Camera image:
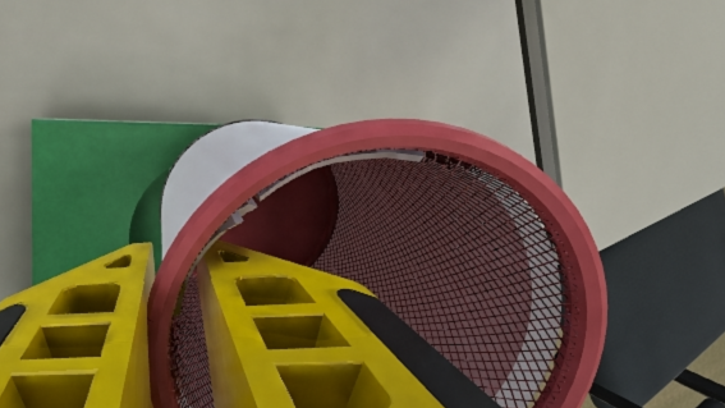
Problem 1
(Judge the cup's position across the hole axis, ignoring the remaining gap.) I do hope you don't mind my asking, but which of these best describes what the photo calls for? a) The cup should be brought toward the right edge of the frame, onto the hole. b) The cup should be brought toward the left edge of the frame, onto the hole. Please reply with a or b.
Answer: b
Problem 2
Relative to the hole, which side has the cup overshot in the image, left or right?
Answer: Right
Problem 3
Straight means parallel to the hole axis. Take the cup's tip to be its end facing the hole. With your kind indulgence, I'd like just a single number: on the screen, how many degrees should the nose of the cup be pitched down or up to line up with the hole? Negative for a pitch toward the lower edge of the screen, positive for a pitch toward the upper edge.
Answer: -3°
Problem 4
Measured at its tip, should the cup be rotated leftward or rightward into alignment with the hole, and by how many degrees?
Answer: Leftward, 11°
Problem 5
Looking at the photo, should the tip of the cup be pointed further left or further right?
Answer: It should be pointed further left.
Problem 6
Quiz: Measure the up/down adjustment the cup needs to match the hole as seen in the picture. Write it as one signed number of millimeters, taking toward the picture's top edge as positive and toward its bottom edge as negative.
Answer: -21.7 mm
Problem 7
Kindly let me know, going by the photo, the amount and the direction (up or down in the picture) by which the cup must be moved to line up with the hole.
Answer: Down, 21.7 mm
